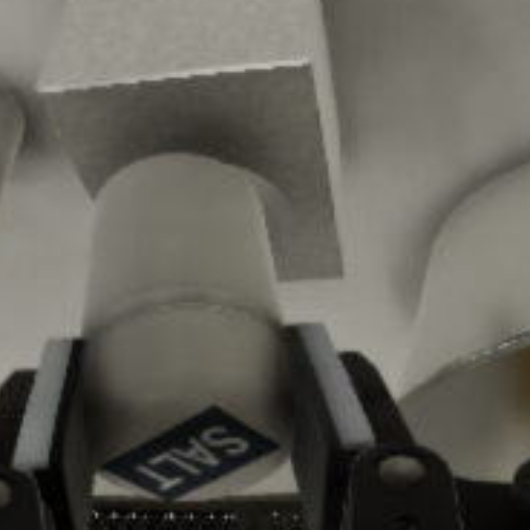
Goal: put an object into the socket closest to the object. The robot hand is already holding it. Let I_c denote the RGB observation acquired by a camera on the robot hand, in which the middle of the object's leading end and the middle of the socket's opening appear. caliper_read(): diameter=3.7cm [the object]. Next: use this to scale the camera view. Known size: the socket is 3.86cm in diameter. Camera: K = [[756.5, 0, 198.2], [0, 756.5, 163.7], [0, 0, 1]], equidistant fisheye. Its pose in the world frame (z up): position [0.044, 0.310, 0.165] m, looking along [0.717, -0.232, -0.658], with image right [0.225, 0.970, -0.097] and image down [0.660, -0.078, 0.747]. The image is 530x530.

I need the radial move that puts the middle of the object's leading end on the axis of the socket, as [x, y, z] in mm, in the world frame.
[16.2, 2.6, 0.0]
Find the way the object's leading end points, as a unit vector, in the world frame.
[0.19, -0.20, -0.96]
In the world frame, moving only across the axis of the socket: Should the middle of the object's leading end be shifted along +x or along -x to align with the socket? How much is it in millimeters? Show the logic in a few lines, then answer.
Move right ≈ 7.4 mm, along [0.30, 0.95, 0.00]
Move farther from the camera ≈ 14.7 mm, along [0.95, -0.30, 0.00]
x: 7.4 × 0.3 + 14.7 × 0.95 = 16.2 mm
Answer: +x, 16.2 mm
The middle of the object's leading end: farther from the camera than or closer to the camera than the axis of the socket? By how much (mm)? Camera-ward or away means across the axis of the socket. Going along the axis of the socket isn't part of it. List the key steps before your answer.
Leading end at [176, 218], socket at [209, 214]
Gap along the axis ≈ 13.3 mm
Pushed straight in, it lands at [183, 171]
Its miss has a component of 39.3 px closer to the camera
Scale that way ≈ 2.68 px/mm
Offset = 39.3 / 2.68 = 14.7 mm
Answer: closer, 14.7 mm
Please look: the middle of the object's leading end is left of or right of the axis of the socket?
left
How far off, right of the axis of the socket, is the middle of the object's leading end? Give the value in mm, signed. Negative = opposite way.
-7.4
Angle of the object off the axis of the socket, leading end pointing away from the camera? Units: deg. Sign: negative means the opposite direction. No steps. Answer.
14
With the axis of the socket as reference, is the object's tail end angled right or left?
right
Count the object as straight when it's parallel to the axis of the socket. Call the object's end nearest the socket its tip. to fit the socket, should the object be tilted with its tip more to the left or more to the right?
right
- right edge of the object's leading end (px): [259, 221]
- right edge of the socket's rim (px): [288, 224]
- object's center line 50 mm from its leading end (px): [186, 407]
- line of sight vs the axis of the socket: 53°
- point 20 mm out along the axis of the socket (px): [202, 284]
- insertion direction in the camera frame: [0.10, -0.75, 0.66]
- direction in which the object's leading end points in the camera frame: [-0.05, -0.58, 0.81]
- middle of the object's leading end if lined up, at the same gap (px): [204, 260]
